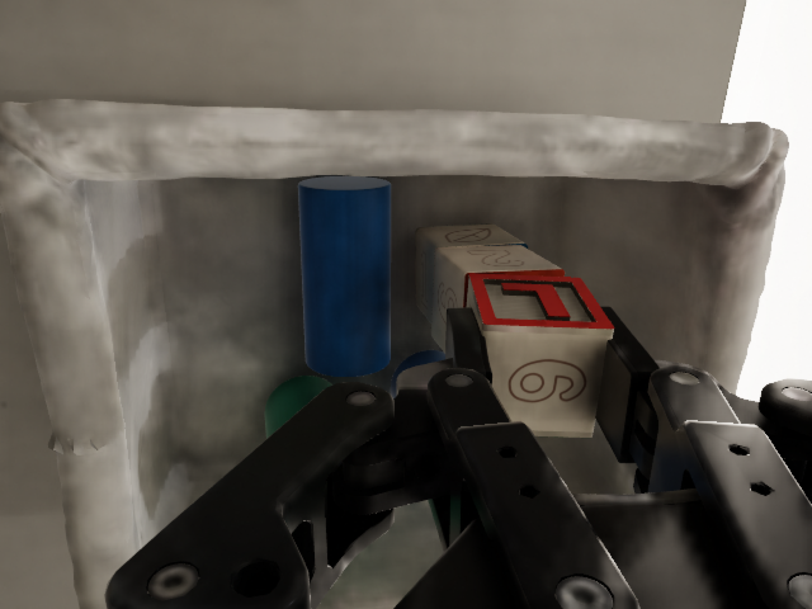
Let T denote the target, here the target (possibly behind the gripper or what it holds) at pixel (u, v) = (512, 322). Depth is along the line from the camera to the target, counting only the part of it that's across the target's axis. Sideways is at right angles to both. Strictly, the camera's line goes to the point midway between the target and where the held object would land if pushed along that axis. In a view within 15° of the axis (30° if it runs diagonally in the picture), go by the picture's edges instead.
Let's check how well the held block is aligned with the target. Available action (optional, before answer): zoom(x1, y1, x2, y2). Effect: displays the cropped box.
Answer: zoom(400, 220, 620, 440)
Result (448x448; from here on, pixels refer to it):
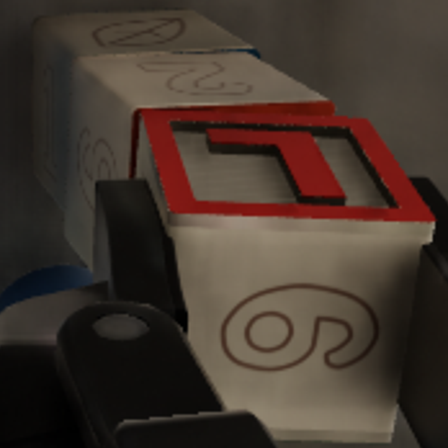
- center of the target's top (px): (228, 209)
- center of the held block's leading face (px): (240, 215)
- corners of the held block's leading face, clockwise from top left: (140, 108), (367, 116), (333, 314), (121, 307)
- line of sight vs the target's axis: 31 degrees
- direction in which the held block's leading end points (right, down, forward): [-0.01, -0.42, 0.91]
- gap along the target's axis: 6.6 mm
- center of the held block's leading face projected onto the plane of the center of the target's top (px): (222, 198)

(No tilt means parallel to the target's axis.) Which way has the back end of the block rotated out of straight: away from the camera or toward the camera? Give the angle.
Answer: Toward the camera, 5°

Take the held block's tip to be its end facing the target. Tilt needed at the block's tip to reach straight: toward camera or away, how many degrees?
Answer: Toward, 5°

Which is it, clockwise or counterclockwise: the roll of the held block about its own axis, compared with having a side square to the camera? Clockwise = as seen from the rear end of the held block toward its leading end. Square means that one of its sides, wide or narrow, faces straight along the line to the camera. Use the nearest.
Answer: clockwise

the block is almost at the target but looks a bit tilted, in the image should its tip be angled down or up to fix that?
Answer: its tip should be angled down.

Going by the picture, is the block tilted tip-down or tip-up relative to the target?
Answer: tip-up

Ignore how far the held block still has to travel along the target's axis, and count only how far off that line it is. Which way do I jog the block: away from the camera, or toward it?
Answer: away

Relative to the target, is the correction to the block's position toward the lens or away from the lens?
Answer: Away from the lens

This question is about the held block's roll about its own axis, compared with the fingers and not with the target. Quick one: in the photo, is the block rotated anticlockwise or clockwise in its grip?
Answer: It's rotated clockwise in its grip.

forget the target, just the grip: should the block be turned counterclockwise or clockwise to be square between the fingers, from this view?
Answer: counterclockwise
